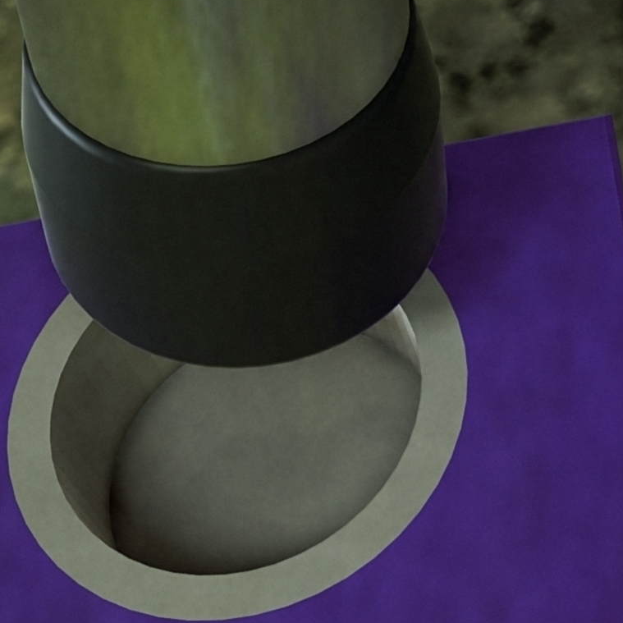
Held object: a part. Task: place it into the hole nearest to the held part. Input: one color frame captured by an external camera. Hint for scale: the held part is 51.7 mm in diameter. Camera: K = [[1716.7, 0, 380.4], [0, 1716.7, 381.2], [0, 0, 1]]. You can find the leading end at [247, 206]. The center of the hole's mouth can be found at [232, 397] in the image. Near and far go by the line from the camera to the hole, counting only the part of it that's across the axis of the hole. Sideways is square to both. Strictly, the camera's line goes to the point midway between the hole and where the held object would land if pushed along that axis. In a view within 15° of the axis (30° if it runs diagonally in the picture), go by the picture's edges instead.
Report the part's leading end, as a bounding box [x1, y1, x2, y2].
[48, 58, 445, 373]
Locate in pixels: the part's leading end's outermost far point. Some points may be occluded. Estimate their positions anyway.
[175, 72]
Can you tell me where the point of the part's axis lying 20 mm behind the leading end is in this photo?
[231, 102]
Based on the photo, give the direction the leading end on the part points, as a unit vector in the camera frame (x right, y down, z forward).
[0.03, 0.53, 0.85]
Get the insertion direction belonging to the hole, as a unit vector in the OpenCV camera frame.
[0.20, 0.49, 0.85]
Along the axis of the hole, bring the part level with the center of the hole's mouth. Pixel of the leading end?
[309, 338]
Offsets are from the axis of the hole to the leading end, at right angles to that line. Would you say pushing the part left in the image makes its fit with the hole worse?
No
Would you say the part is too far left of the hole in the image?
No
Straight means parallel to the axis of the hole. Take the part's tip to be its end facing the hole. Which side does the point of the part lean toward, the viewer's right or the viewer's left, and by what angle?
The viewer's left, 10°
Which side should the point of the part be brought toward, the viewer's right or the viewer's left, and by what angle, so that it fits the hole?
The viewer's right, 10°
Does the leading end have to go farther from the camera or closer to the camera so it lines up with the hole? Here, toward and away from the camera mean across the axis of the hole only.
Closer
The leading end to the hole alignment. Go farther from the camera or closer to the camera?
Closer
